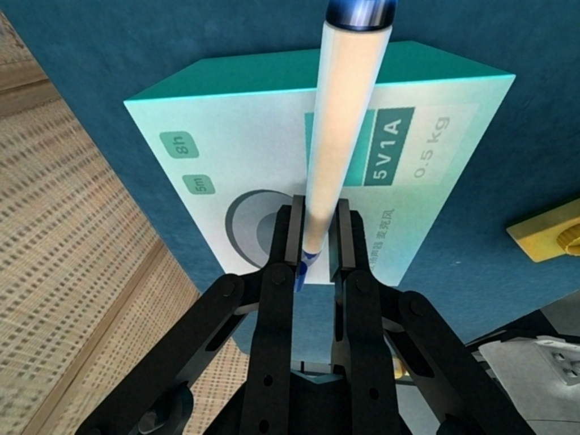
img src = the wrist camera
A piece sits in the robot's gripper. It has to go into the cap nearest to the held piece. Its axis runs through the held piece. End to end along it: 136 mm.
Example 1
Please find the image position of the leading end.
(309, 256)
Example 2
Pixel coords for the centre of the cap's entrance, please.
(298, 267)
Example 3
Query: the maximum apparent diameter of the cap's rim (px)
17
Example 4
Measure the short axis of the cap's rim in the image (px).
14
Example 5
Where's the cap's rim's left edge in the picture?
(290, 265)
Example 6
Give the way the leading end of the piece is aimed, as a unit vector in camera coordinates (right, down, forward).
[0.00, 0.55, 0.83]
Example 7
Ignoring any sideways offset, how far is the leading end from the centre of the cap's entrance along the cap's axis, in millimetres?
13.0 mm
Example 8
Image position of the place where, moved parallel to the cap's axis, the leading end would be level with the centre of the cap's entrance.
(307, 266)
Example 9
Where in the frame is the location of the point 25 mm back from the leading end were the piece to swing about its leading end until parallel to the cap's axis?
(314, 235)
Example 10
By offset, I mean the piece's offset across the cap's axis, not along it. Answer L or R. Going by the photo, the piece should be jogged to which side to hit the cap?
L
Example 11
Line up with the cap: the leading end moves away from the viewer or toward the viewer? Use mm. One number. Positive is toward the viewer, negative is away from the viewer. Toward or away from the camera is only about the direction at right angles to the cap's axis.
+2.9
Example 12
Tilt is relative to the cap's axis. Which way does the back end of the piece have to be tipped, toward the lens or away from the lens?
Away from the lens
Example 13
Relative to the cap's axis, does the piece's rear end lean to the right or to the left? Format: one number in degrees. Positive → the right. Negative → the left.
-1
